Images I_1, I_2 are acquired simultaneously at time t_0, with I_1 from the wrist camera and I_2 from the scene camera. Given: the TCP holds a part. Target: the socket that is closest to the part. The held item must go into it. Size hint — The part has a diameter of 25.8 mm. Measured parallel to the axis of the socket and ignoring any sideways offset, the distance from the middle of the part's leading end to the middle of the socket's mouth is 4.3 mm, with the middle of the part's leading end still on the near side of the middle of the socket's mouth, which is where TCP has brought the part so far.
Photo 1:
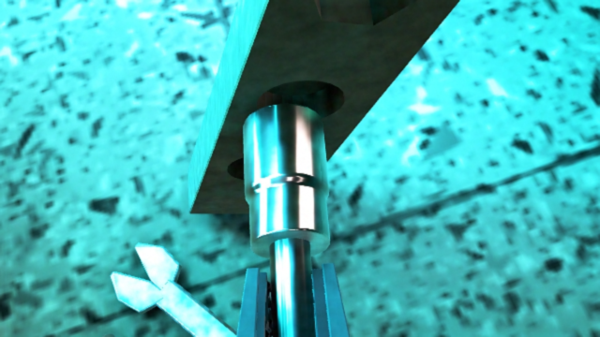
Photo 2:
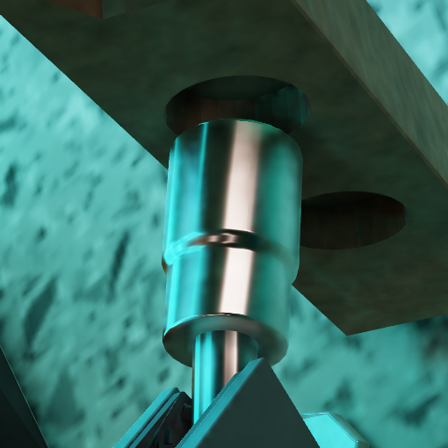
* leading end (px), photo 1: (282, 125)
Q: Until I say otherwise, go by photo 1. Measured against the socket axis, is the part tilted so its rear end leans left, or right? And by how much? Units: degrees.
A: left, 1.0 degrees
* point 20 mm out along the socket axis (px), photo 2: (243, 205)
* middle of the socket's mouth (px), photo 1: (301, 103)
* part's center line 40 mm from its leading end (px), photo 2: (225, 336)
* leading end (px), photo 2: (236, 154)
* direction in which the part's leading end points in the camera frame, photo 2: [0.06, -0.82, 0.57]
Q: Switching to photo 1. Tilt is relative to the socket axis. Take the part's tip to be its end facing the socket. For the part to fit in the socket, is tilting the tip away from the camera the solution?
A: No
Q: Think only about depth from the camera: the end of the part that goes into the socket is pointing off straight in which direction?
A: Away from the camera
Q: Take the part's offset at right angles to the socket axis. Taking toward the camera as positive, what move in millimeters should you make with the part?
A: 6.6 mm
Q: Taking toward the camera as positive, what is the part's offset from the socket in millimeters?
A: -6.6 mm
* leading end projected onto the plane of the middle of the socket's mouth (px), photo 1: (281, 114)
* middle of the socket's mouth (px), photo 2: (237, 112)
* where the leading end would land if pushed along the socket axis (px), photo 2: (234, 134)
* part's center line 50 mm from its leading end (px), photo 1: (292, 272)
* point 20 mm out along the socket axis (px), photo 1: (306, 160)
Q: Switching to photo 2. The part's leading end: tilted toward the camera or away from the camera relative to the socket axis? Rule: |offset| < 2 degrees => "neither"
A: away
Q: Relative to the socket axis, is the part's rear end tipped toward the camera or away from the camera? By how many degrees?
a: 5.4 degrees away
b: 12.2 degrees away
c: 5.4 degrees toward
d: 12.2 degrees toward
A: c
